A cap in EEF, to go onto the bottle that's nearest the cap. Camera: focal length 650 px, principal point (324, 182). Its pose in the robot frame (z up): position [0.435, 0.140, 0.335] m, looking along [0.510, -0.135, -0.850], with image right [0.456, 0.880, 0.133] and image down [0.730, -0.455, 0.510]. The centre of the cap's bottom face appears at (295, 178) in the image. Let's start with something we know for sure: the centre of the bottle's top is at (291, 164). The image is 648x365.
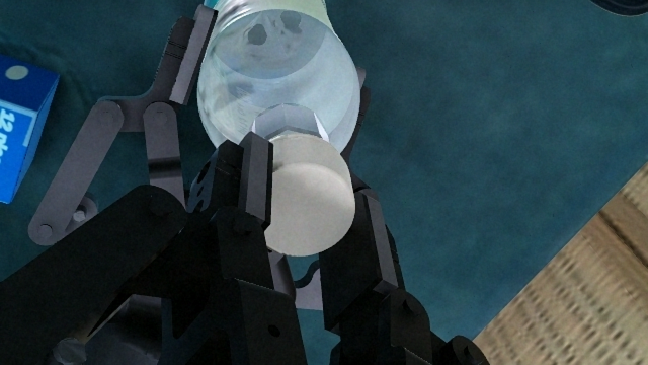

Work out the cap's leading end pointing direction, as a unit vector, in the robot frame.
[0.02, 0.02, -1.00]
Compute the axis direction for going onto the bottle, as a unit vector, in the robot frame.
[0.00, 0.00, -1.00]
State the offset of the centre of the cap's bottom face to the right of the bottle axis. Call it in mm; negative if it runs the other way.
0.5
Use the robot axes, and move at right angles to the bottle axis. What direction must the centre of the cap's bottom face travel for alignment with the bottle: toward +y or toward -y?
+y
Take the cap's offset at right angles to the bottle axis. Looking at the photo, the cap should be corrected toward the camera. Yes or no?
Yes
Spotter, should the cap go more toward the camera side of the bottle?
Yes
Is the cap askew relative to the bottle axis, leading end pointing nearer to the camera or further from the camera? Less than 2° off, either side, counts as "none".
none
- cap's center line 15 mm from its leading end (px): (300, 205)
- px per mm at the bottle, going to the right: 3.4
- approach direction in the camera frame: [-0.13, -0.51, 0.85]
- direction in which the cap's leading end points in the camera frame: [-0.11, -0.50, 0.86]
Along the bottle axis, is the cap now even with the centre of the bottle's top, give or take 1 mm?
no
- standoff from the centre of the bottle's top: 3.0 mm
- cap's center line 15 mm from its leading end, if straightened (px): (301, 206)
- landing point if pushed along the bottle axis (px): (294, 173)
